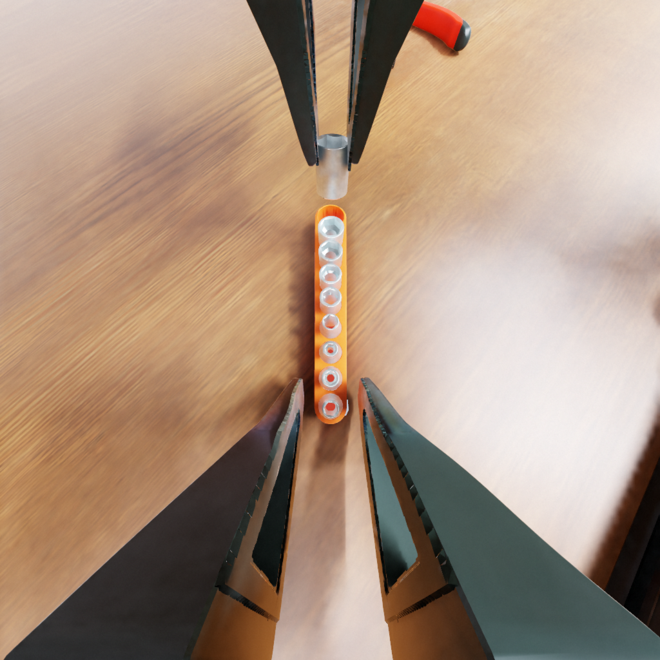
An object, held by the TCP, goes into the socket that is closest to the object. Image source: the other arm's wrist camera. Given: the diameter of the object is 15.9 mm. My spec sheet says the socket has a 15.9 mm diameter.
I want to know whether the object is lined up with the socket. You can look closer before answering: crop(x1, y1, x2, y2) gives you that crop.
crop(230, 110, 390, 270)
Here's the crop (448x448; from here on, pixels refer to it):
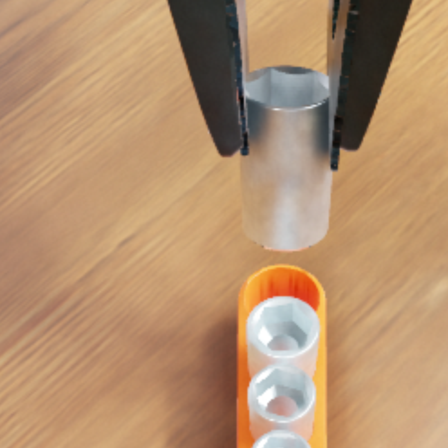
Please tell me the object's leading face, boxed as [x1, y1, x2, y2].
[242, 205, 327, 253]
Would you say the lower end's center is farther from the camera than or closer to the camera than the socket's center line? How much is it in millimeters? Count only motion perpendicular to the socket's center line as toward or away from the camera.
closer, 0.3 mm
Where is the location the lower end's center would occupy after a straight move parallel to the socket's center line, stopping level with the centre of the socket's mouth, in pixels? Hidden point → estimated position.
(284,298)
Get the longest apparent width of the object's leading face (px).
85 px
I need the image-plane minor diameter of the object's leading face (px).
47 px
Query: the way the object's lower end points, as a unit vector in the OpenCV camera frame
[-0.02, 0.48, 0.88]
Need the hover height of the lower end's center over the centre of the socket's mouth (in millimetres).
16.7 mm
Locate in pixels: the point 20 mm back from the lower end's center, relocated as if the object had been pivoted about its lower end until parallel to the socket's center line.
(286,109)
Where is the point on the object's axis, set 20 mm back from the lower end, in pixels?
(288,89)
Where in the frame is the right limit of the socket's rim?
(319,298)
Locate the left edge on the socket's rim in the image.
(244,297)
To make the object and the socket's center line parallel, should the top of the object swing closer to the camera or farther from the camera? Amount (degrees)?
closer, 14°
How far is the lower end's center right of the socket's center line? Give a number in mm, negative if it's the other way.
0.5
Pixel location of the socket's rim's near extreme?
(281,329)
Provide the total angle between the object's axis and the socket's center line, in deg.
14°
